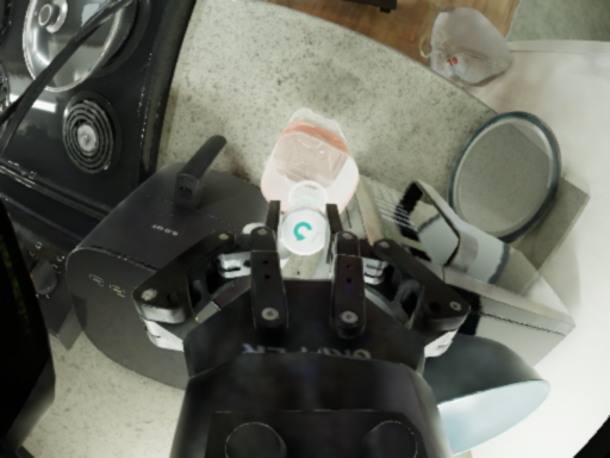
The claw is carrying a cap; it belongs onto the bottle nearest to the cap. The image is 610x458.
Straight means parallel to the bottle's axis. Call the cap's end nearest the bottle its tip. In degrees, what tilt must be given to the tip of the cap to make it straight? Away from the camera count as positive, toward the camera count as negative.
-19.4°
